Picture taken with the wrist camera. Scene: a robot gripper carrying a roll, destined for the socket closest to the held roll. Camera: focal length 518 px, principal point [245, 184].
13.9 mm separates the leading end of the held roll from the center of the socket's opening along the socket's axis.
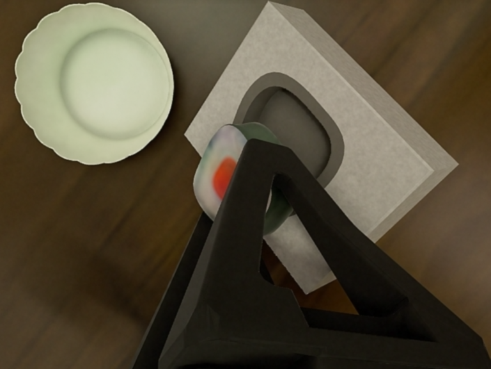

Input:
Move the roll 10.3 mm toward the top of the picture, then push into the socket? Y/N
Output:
No. Tilt the roll's rear end 9° nearer to the camera, pivoting on its leading end. Then make that move, and guide it straight in.
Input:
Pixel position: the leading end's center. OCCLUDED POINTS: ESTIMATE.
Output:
[261, 179]
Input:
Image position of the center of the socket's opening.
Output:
[278, 146]
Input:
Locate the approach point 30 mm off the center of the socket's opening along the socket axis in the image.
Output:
[221, 152]
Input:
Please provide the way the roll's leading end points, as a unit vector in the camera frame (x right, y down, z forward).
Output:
[0.75, -0.12, 0.65]
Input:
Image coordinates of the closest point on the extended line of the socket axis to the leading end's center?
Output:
[254, 149]
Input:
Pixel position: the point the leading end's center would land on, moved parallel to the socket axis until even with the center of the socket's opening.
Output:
[285, 175]
